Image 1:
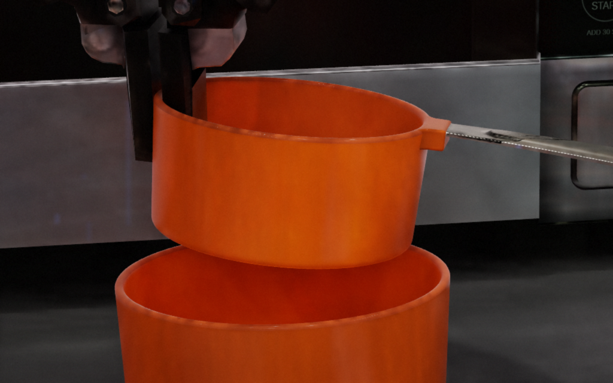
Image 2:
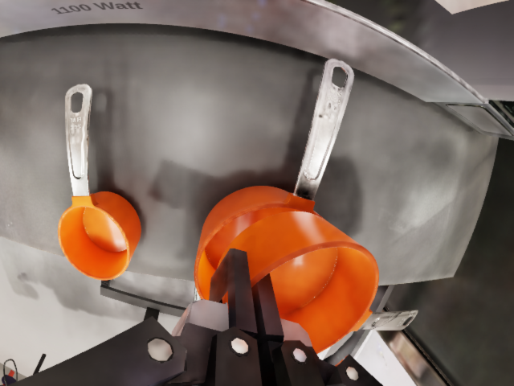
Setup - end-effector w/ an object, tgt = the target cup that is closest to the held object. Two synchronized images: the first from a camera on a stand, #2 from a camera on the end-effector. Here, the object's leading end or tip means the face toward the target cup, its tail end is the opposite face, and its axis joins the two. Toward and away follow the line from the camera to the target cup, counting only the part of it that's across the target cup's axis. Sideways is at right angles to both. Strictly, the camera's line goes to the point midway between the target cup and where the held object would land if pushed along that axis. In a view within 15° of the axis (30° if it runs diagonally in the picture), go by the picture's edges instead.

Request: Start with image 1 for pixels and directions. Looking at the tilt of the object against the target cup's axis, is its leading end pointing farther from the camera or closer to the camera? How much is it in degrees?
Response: Farther, 1 deg

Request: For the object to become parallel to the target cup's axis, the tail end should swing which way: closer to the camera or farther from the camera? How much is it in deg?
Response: Farther, 1 deg

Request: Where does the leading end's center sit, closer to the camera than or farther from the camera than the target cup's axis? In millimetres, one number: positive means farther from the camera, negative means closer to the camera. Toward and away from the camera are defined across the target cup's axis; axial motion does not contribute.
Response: +10

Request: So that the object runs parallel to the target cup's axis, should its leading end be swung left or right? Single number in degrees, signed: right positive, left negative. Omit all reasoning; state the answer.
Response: +7

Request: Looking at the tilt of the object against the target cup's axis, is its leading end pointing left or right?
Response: Left

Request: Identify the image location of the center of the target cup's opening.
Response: (282, 274)

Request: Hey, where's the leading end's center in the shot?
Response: (281, 230)

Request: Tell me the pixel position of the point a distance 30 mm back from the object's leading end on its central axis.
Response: (291, 121)

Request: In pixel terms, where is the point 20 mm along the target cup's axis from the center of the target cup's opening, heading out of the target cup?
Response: (279, 201)

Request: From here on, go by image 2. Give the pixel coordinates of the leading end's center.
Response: (282, 271)

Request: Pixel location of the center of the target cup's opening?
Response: (272, 276)

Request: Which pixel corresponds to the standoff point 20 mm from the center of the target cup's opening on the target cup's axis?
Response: (280, 298)

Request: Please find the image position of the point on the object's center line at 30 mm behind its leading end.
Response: (306, 310)

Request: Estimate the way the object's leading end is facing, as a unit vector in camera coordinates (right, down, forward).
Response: [-0.27, -0.32, 0.91]

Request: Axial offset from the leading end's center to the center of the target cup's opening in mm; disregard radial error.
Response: 9 mm

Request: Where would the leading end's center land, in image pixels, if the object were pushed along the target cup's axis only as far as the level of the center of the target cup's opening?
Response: (277, 262)

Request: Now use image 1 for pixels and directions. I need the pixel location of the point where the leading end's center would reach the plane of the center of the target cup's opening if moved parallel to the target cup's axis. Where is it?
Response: (283, 264)
